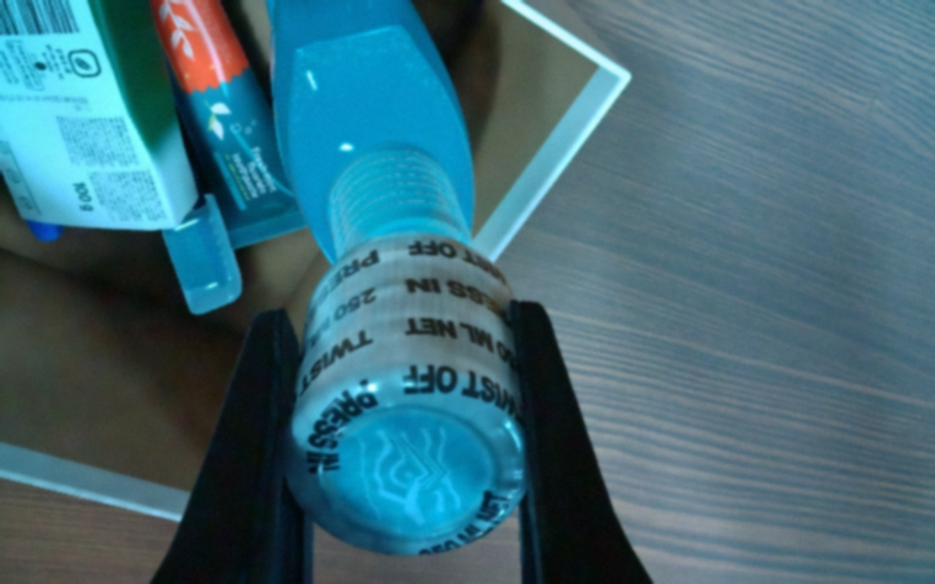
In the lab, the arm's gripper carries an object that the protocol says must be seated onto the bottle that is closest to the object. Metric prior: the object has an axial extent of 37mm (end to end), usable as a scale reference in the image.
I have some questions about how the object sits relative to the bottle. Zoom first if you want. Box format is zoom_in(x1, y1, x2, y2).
zoom_in(190, 0, 760, 570)
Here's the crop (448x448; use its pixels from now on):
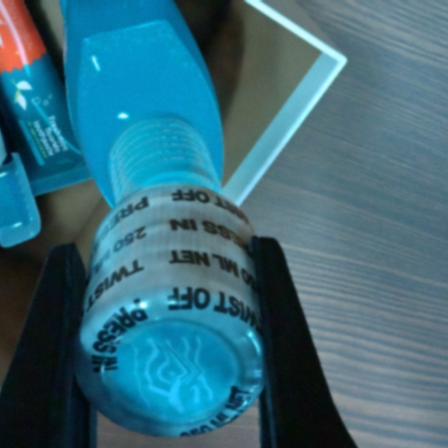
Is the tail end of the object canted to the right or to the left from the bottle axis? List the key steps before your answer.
Leading end at (176, 246)
30 mm back along its center line: (172, 346)
If it were straight, that would be at (204, 354)
The difference has a component of 28.6 px to the left
At about 6.05 px/mm, that's 28.6 / 6.05 = 4.7 mm
Its tail end leans asin(4.7 / 30) = 9° that way, so its leading end points to the right
Answer: left
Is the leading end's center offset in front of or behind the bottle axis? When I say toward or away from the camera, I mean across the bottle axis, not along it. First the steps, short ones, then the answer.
Leading end at (176, 246), bottle at (174, 216)
Gap along the axis ≈ 17.2 mm
Pushed straight on, it lands at (163, 199)
Its miss has a component of 18.8 px toward the viewer
Scale that way ≈ 3.69 px/mm
Offset = 18.8 / 3.69 = 5.1 mm
Answer: in front
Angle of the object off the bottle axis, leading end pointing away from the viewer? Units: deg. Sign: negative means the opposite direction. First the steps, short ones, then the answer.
Leading end at (176, 246)
30 mm back along its center line: (172, 346)
If it were straight, that would be at (204, 354)
The difference has a component of 13.8 px toward the viewer
At about 4.18 px/mm, that's 13.8 / 4.18 = 3.3 mm
Its tail end leans asin(3.3 / 30) = 6° that way, so its leading end points away from the viewer
Answer: +6
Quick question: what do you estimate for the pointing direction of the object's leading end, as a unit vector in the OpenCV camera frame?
[-0.03, -0.53, 0.85]
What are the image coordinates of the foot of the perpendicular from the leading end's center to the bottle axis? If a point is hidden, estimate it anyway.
(187, 263)
